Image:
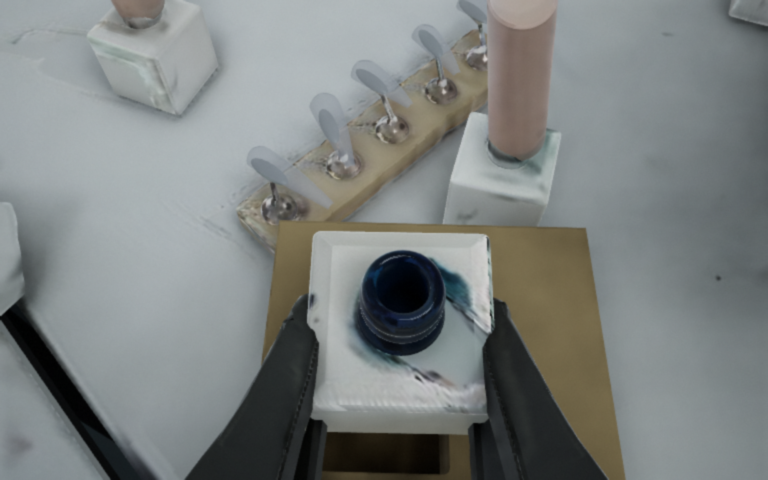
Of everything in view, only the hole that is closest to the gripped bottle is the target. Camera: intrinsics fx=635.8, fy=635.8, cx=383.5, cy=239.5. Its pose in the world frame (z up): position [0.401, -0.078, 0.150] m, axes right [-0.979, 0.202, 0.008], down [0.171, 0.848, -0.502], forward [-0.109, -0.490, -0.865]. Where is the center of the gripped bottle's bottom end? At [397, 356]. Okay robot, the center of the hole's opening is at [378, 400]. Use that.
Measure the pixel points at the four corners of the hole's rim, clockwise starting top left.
[314, 333], [446, 337], [450, 474], [303, 470]
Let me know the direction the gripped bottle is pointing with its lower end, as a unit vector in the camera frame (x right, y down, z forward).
[0.00, 0.40, 0.91]
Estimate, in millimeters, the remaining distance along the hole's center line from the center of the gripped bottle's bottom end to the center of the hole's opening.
21.6 mm
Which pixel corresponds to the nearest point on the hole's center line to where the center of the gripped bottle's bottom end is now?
[378, 368]
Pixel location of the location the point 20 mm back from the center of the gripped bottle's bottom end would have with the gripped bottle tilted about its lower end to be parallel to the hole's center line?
[400, 315]
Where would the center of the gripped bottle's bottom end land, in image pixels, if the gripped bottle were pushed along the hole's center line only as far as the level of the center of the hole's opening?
[394, 388]
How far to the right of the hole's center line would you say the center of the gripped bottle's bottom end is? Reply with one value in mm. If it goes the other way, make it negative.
3.5
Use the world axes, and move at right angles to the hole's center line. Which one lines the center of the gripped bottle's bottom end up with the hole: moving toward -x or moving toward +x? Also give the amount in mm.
4.1 mm +x
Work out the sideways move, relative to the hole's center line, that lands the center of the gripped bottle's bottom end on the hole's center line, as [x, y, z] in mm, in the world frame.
[4.1, 1.8, 0.0]
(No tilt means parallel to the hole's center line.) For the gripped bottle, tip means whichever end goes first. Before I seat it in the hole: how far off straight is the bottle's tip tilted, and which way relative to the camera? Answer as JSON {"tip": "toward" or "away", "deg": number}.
{"tip": "away", "deg": 6}
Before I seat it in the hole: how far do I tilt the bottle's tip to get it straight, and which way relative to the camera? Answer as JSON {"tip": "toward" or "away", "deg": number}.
{"tip": "toward", "deg": 6}
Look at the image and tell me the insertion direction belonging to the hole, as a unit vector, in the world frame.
[0.00, 0.00, -1.00]
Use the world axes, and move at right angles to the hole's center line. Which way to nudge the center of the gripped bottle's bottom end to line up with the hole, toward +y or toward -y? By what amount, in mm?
1.8 mm +y
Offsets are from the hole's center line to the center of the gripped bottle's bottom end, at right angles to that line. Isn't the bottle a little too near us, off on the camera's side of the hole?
No
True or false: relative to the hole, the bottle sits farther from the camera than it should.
True
